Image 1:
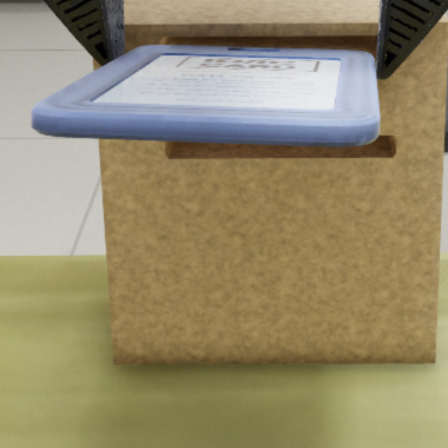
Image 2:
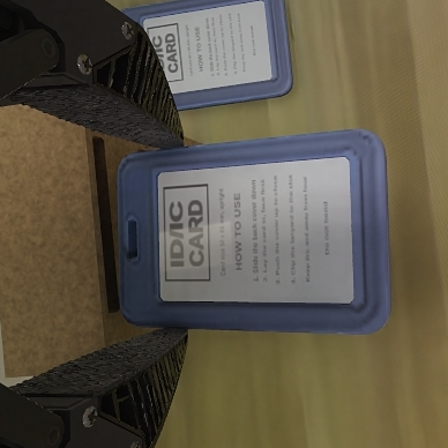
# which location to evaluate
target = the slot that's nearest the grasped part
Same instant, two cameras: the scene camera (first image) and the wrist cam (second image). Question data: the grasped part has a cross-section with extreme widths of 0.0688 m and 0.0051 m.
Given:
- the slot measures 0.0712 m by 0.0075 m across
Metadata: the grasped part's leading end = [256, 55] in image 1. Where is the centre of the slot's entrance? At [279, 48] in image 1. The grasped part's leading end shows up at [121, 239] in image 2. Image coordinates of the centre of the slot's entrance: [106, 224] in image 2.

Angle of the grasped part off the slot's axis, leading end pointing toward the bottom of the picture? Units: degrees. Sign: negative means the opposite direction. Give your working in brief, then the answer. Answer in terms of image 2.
Leading end at [121, 239]
50 mm back along its center line: [229, 235]
If it were straight, that would be at [241, 226]
The difference has a component of 7.1 px toward the bottom of the picture
At about 2.64 px/mm, that's 7.1 / 2.64 = 2.7 mm
Its tail end leans asin(2.7 / 50) = 3° that way, so its leading end points toward the top of the picture
Answer: -3
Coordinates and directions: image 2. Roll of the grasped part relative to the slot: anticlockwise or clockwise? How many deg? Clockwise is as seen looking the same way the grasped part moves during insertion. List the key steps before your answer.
Across its leading end, its midline runs from [120, 164] to [122, 315]
Matched to the slot, that would run from [118, 164] to [124, 314]
So it's rolled about 1° clockwise
Answer: Clockwise, 1°
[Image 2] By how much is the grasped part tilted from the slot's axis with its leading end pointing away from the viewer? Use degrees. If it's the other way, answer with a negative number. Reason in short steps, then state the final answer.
If it were straight, the grasped part would be seen about 58° from end-on
It's seen about 46° from end-on
Its tail end leans 58 - 46 = 12° toward the viewer, so its leading end points away from the viewer
Answer: 12
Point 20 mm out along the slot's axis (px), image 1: [278, 71]
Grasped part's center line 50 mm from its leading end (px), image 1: [235, 81]
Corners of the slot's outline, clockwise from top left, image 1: [159, 37], [399, 35], [398, 59], [160, 60]
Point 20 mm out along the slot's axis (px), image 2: [153, 219]
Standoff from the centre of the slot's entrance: 5.8 mm
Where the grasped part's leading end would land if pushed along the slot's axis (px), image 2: [107, 241]
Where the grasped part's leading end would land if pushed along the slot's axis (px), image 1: [257, 48]
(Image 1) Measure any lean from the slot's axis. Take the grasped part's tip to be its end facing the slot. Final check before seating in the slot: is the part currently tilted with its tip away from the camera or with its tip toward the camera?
It is tilted with its tip 12° away from the camera.
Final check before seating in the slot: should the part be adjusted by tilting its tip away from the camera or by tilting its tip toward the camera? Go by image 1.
It should be adjusted by tilting its tip 12° toward the camera.
